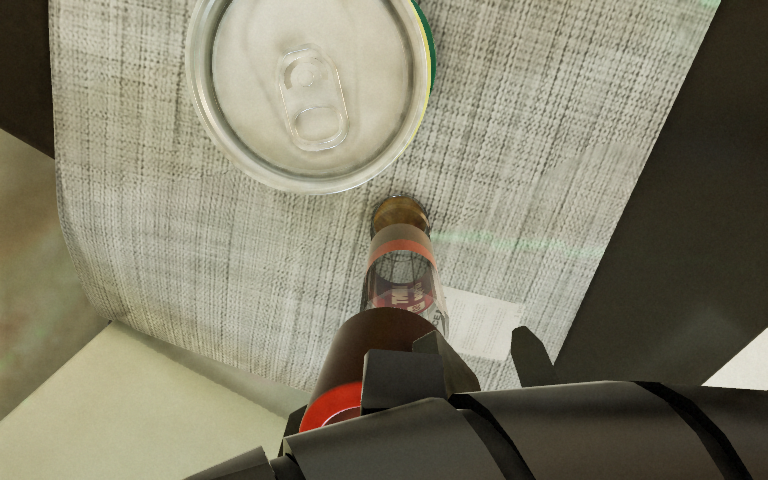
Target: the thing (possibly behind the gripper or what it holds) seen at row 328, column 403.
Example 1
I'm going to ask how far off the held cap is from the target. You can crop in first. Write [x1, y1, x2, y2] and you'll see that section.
[250, 240, 440, 430]
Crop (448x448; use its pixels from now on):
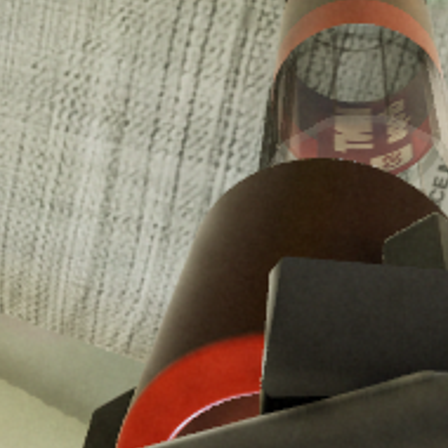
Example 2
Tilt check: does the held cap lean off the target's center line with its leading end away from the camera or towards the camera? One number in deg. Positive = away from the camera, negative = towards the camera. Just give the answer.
3
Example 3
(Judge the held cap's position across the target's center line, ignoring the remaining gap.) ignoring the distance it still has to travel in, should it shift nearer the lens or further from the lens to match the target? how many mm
further from the lens, 1 mm
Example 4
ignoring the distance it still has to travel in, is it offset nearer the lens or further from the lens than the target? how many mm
nearer the lens, 1 mm
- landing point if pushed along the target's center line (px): (331, 204)
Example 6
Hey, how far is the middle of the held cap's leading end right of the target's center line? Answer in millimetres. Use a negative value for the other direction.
-5
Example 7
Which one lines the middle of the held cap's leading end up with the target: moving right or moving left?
right
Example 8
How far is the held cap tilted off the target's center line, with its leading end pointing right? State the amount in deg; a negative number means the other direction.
5
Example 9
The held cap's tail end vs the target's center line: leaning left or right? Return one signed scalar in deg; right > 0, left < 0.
-5
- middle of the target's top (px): (362, 209)
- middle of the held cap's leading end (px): (330, 288)
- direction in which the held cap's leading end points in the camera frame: [0.12, -0.30, 0.95]
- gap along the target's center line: 21 mm
